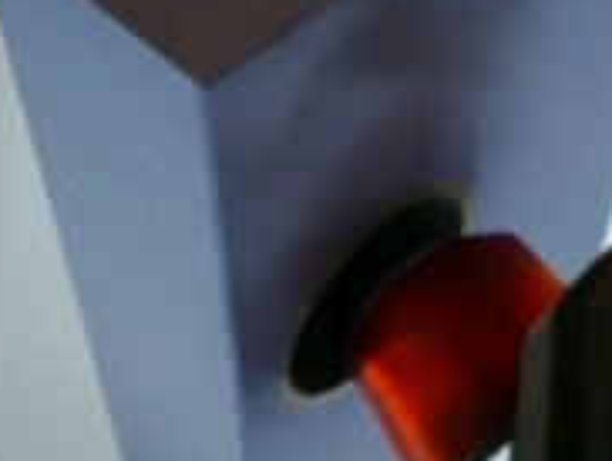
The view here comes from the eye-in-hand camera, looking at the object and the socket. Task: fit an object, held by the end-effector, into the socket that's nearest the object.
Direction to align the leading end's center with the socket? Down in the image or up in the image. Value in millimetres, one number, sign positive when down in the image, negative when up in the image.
4
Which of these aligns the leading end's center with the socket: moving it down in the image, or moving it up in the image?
Down
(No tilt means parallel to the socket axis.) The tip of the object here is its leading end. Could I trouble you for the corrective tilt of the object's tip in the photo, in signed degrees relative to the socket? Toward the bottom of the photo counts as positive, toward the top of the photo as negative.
+13°
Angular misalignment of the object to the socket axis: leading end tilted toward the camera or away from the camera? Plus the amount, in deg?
Away, 5 degrees
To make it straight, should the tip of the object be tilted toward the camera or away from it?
The tip should be tilted 5° toward the camera.
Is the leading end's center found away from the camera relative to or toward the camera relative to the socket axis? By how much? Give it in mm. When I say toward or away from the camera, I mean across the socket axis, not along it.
0 mm
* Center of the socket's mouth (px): (380, 296)
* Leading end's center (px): (415, 278)
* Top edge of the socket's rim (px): (458, 200)
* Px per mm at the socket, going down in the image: 9.1
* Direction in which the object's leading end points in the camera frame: [-0.61, -0.72, 0.34]
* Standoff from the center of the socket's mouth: 2 mm
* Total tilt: 14 degrees
